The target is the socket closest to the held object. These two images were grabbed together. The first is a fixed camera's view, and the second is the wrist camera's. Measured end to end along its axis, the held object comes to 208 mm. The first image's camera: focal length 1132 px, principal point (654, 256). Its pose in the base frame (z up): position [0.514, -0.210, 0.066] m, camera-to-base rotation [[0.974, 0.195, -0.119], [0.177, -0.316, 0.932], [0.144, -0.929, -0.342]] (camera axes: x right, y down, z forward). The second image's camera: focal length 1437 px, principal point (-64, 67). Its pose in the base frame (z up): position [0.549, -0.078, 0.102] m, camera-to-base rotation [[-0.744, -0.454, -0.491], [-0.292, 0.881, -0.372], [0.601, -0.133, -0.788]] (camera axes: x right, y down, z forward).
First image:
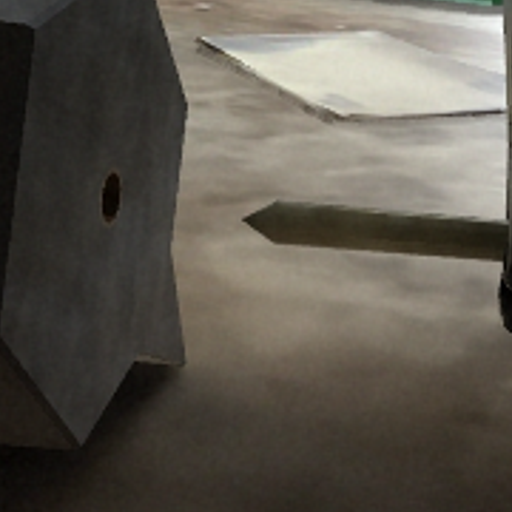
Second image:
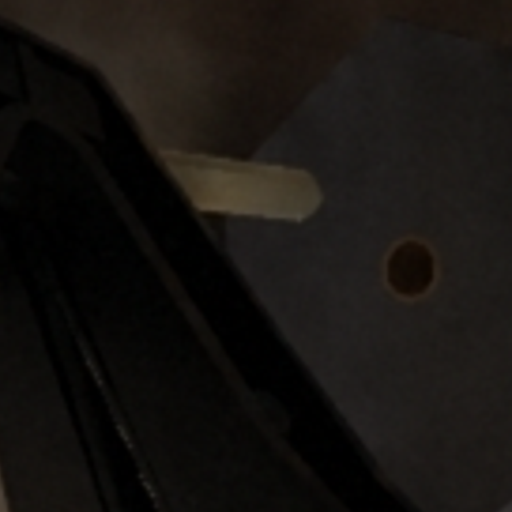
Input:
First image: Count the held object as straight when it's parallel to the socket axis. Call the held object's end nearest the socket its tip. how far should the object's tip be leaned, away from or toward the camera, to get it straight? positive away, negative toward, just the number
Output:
+5°
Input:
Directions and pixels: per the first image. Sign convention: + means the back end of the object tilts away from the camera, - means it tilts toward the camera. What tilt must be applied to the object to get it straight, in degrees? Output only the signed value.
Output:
-5
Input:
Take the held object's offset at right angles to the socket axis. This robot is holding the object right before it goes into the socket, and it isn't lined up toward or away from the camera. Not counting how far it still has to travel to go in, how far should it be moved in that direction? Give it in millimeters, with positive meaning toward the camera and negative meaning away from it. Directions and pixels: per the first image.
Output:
-3.9 mm
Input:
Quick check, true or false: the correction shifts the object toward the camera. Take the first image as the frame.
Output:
False
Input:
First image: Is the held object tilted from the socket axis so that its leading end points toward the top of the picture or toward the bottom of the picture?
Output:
down
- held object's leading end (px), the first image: (241, 219)
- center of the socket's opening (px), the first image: (111, 197)
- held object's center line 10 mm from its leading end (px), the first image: (355, 228)
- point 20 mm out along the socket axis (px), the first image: (333, 222)
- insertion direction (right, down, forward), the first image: [-0.99, -0.11, -0.12]
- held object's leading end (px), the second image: (323, 198)
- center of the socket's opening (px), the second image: (410, 268)
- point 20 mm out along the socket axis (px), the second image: (251, 232)
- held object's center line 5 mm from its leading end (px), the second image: (281, 192)
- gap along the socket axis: 12.6 mm
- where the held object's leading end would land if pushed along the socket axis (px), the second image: (418, 222)
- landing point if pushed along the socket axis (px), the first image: (94, 203)
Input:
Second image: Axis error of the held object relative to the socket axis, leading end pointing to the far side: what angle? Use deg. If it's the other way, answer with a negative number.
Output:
1
